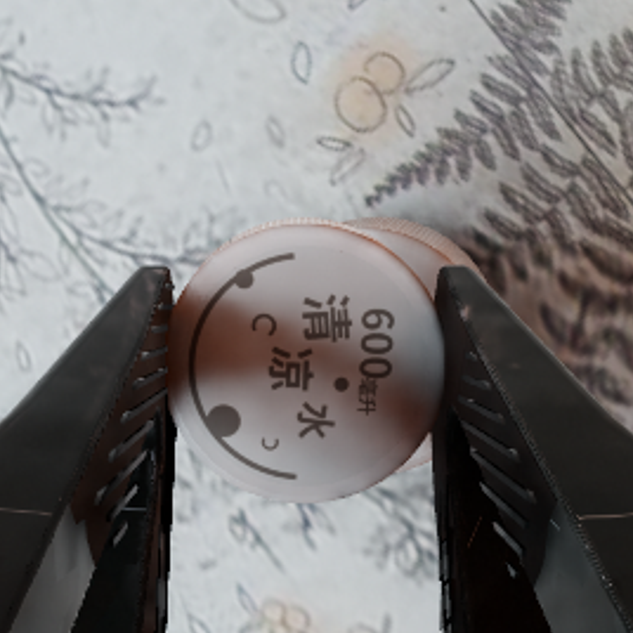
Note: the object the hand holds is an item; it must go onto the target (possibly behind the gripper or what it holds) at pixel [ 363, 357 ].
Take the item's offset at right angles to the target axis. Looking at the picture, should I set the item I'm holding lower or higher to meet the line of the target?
lower

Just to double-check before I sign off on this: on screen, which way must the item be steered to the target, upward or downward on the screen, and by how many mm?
Downward, 8.8 mm

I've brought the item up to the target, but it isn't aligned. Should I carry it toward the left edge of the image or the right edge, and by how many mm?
The right edge, 1.0 mm

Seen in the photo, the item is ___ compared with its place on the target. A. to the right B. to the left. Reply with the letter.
B

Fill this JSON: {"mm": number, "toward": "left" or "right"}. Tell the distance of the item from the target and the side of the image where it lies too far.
{"mm": 1.0, "toward": "left"}

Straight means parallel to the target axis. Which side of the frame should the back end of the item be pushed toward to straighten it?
Left

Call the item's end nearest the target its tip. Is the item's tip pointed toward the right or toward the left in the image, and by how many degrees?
Toward the left, 14°

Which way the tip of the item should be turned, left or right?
It should be turned to the right.

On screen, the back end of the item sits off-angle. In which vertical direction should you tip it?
Down
